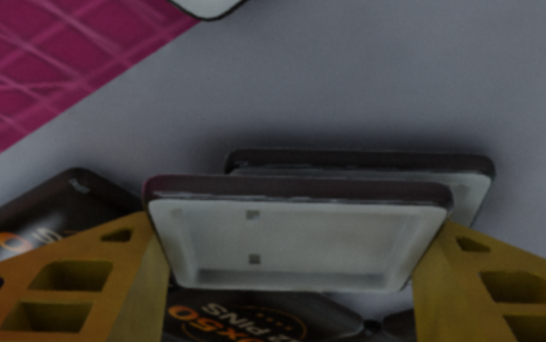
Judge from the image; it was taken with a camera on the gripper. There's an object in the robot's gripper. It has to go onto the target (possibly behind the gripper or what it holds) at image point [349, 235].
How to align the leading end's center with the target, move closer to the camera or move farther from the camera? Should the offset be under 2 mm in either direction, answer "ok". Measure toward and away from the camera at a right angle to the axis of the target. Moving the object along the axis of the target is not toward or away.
farther
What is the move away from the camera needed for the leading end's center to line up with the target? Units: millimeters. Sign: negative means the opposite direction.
+13.4
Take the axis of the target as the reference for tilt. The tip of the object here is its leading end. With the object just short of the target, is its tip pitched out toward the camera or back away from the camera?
Out toward the camera
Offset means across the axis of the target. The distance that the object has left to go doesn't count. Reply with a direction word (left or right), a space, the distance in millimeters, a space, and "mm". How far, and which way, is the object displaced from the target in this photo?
left 11.2 mm
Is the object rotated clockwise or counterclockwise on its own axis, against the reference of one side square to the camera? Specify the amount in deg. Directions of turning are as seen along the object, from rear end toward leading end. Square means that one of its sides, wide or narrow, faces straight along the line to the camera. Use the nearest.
clockwise, 2°
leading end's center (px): [293, 223]
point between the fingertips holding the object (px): [292, 234]
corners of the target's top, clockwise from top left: [220, 164], [505, 171], [444, 288], [234, 281]
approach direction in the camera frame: [0.03, -0.88, 0.47]
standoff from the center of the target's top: 4.6 mm
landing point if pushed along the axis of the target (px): [293, 203]
